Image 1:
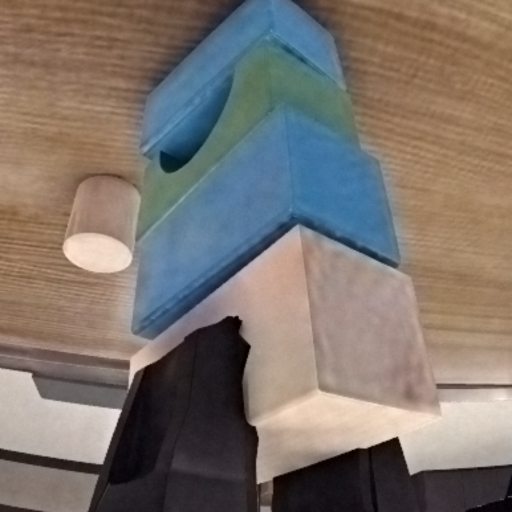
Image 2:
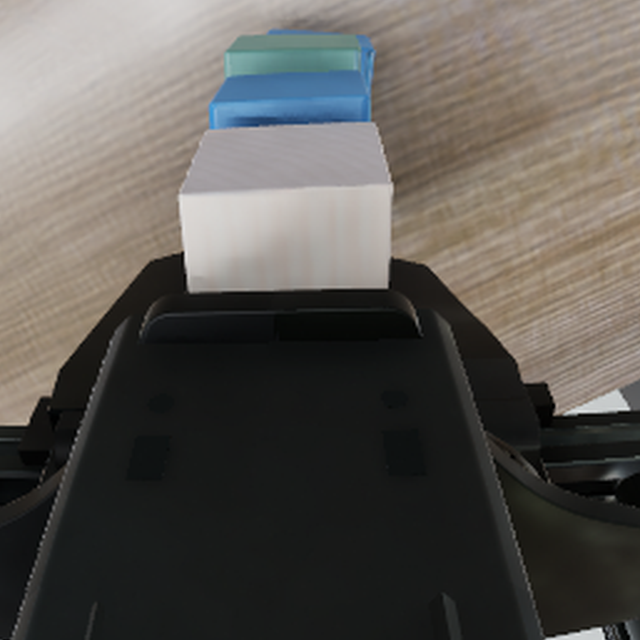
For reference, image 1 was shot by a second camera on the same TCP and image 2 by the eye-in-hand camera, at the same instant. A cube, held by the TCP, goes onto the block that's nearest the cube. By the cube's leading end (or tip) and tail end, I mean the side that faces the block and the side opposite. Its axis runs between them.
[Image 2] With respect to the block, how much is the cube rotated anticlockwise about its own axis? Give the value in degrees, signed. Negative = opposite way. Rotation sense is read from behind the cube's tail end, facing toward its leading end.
0
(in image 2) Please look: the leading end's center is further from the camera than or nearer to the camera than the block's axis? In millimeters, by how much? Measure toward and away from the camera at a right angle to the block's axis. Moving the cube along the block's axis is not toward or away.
2.1 mm further
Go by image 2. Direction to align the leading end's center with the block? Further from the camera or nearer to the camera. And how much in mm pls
2.1 mm nearer
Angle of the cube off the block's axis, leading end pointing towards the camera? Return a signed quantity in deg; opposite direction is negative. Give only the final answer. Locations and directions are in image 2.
+4
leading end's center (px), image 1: (257, 322)
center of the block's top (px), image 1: (251, 307)
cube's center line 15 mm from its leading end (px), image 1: (260, 387)
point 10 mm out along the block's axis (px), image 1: (250, 348)
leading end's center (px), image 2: (294, 276)
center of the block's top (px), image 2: (294, 256)
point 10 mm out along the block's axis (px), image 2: (293, 278)
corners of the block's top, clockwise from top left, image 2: (205, 100), (372, 95), (368, 389), (229, 392)
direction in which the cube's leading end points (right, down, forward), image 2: [-0.01, -0.53, 0.85]
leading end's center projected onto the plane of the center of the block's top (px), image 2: (294, 266)
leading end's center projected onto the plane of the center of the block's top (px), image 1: (257, 303)
